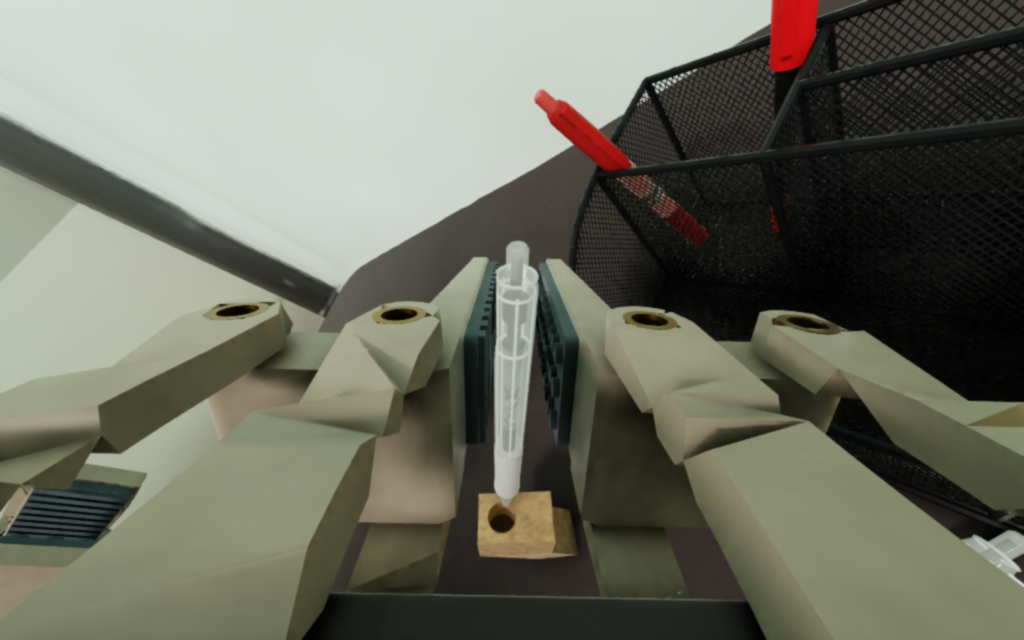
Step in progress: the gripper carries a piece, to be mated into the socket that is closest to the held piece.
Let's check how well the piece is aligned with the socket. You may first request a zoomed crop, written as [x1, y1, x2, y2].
[450, 460, 550, 560]
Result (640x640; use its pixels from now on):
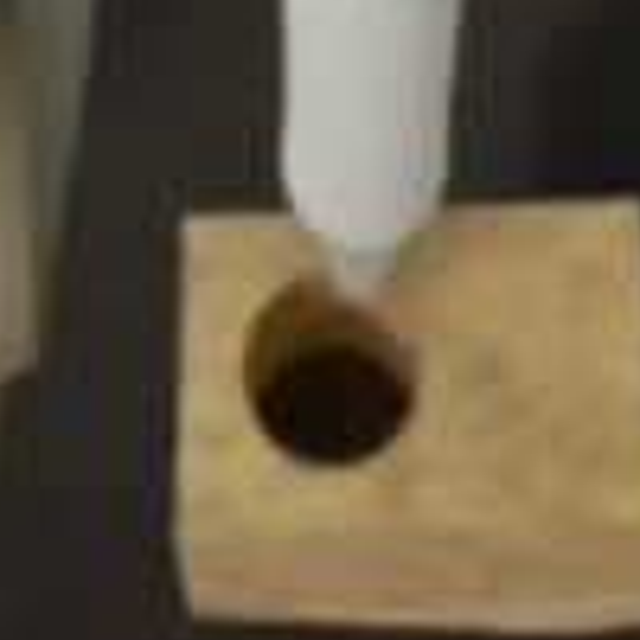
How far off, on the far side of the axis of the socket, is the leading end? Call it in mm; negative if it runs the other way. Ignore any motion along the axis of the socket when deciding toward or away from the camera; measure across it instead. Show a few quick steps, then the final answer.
Leading end at (359, 269), socket at (331, 365)
Gap along the axis ≈ 1.0 mm
Pushed straight in, it lands at (359, 273)
Its miss has a component of 90.5 px to the far side
Scale that way ≈ 13.99 px/mm
Offset = 90.5 / 13.99 = 6.5 mm
Answer: 6.5
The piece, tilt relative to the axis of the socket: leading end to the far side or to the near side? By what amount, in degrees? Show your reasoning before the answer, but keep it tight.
If it were straight, the piece would be seen about 18° from end-on
It's seen about 21° from end-on
Its rear end leans 21 - 18 = 3° to the far side, so its leading end points to the near side
Answer: 3° to the near side
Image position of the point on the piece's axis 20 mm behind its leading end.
(364, 157)
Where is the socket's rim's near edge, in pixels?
(332, 466)
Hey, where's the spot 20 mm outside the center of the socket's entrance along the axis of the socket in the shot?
(329, 273)
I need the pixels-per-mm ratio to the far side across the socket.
14.4
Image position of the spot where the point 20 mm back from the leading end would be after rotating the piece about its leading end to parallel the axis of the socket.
(359, 172)
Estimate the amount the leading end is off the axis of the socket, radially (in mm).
6.8
